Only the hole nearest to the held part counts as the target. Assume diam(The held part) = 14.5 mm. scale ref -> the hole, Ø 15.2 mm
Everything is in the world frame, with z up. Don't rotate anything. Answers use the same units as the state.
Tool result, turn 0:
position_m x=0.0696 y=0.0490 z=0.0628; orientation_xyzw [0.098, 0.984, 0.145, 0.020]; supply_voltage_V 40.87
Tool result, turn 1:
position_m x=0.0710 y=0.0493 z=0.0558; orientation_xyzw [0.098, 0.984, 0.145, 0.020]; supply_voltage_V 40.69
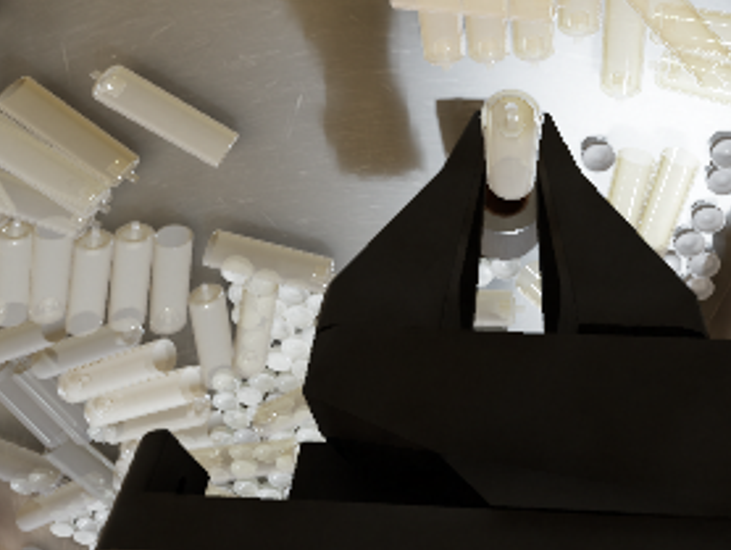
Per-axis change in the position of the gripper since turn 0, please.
x=0.0014 y=0.0003 z=-0.0070

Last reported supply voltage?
40.69 V
